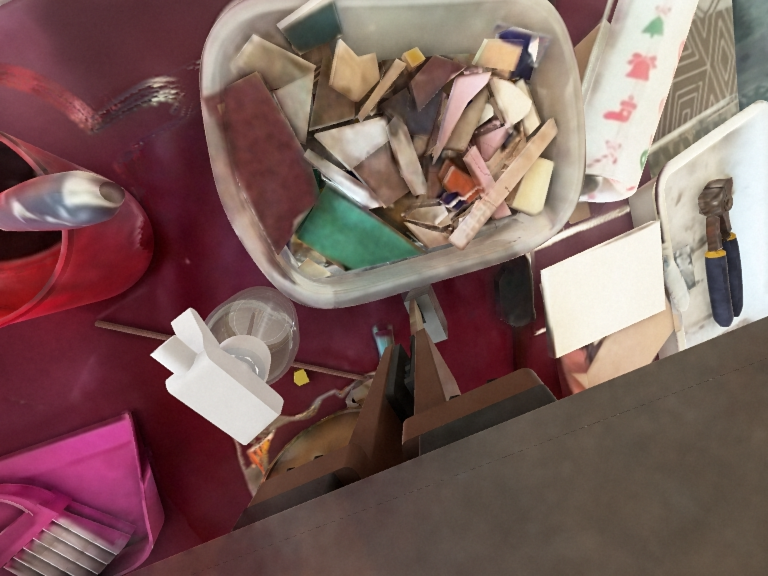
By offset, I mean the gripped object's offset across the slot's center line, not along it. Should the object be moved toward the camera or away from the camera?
away from the camera
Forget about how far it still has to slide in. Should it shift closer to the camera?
No
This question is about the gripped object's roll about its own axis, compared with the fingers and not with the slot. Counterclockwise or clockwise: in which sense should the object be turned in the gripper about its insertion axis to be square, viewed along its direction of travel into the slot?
Counterclockwise
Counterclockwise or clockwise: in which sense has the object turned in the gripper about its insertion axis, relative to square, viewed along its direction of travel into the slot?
Clockwise
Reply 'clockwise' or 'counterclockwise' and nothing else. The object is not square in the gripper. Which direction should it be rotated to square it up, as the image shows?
counterclockwise
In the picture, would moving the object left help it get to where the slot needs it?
No
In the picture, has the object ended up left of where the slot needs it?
Yes
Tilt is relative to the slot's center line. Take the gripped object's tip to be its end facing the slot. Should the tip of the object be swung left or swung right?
It should be swung right.
